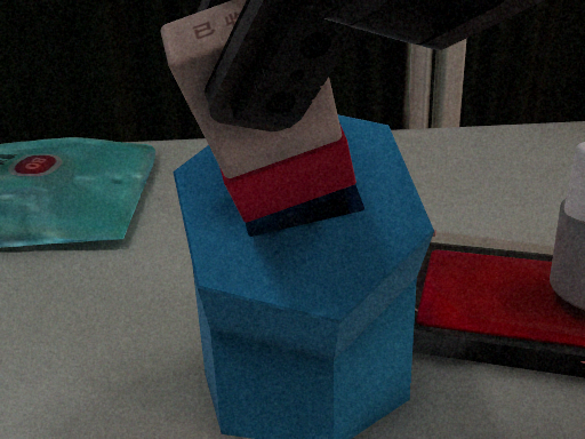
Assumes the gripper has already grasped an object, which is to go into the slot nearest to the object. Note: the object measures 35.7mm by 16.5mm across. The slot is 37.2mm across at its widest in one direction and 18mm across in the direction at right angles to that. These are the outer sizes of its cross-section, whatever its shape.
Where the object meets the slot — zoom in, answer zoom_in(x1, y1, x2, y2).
zoom_in(160, 0, 490, 330)
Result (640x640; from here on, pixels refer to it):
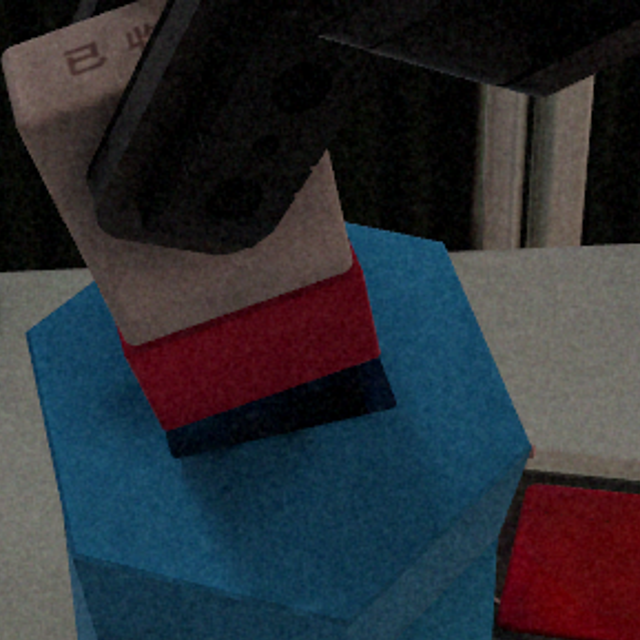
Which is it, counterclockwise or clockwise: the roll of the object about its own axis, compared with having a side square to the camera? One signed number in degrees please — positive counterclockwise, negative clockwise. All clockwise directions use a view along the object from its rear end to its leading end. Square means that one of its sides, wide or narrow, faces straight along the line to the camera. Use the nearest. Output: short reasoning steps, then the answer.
Across its leading end, its midline runs from (152, 392) to (365, 317)
Square to the camera, that would run from (152, 393) to (365, 316)
So it's rolled about 1° clockwise
=> -1
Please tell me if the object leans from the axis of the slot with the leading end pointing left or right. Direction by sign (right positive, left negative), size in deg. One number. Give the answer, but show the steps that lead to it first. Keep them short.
Leading end at (258, 355)
50 mm back along its center line: (177, 128)
If it were straight, that would be at (258, 130)
The difference has a component of 82.2 px left
At about 8.05 px/mm, that's 82.2 / 8.05 = 10.2 mm
Its rear end leans asin(10.2 / 50) = 12° that way, so its leading end points right
=> 12
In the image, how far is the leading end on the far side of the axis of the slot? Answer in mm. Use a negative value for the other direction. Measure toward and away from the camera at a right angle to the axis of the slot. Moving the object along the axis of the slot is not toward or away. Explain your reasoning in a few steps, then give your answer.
Leading end at (258, 355), slot at (271, 386)
Gap along the axis ≈ 6.9 mm
Pushed straight in, it lands at (258, 378)
Its miss has a component of 8.1 px to the far side
Scale that way ≈ 5.21 px/mm
Offset = 8.1 / 5.21 = 1.6 mm
=> 1.6
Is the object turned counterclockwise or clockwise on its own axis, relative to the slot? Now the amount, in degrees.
Counterclockwise, 1°
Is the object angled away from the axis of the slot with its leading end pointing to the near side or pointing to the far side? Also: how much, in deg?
Near side, 1°
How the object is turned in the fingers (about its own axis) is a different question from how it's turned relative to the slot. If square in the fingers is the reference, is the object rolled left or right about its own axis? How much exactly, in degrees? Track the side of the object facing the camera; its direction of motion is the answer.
Right, 1°
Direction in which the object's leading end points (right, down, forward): [0.21, 0.52, 0.83]
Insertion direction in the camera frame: [0.00, 0.51, 0.86]
